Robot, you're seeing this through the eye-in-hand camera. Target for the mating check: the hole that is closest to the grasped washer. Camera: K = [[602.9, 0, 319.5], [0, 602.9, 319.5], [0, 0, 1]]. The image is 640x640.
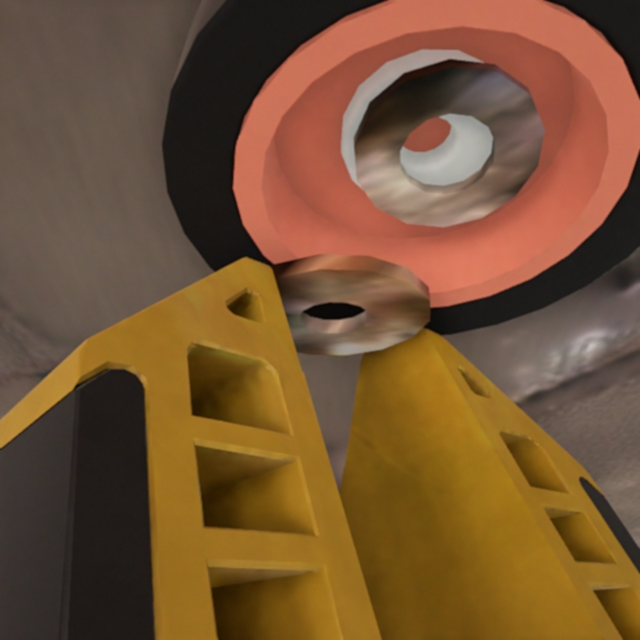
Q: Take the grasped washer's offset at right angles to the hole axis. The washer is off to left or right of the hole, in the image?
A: Left

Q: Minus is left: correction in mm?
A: 15 mm

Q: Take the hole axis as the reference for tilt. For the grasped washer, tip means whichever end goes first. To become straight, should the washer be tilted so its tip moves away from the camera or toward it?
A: It should be tilted so its tip moves away from the camera.

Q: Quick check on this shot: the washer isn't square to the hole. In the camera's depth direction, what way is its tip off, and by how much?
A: Toward the camera, 14°

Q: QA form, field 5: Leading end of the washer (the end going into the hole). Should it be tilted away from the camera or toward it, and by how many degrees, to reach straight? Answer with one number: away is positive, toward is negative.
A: 14°

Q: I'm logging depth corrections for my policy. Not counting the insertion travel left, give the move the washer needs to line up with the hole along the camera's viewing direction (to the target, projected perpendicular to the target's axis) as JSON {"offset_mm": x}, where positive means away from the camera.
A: {"offset_mm": -17}

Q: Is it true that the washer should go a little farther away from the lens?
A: No
